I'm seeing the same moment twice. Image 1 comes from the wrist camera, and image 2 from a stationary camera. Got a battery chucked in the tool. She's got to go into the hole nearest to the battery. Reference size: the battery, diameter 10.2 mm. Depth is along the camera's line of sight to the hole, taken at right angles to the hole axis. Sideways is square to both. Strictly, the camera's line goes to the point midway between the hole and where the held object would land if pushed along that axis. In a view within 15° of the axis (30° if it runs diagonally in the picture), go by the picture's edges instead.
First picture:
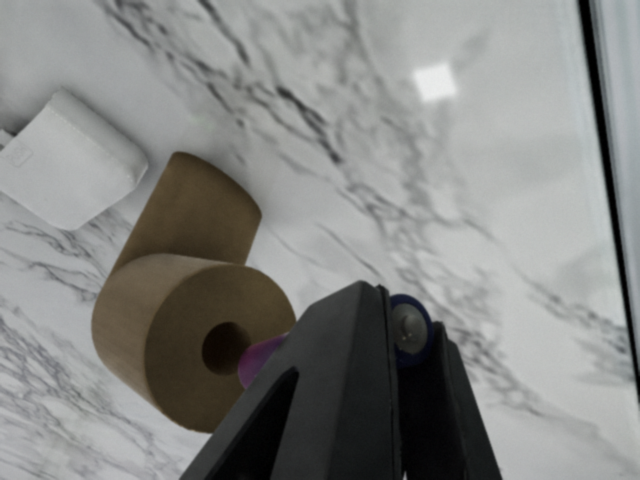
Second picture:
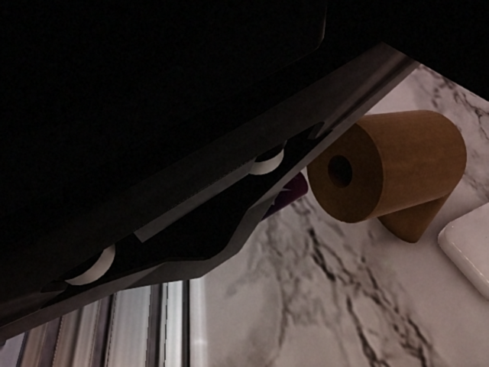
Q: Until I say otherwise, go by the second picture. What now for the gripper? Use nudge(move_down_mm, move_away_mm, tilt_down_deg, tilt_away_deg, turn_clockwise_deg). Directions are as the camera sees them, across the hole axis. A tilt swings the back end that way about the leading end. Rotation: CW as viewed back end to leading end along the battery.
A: nudge(-0.1, 2.1, -18, -9, 0)
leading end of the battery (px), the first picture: (259, 370)
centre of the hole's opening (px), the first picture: (227, 348)
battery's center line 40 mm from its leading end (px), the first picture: (394, 332)
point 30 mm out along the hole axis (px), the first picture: (297, 378)
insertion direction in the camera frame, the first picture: [-0.55, -0.03, 0.83]
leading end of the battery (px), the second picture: (299, 179)
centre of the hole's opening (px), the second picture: (339, 171)
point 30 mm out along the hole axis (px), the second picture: (268, 185)
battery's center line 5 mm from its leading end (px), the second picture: (287, 186)
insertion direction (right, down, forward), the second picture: [0.88, -0.16, 0.44]
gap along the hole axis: 19 mm
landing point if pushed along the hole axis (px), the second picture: (343, 171)
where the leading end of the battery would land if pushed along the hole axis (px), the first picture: (218, 352)
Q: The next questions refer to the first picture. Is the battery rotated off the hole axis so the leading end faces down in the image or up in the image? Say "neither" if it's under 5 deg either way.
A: down
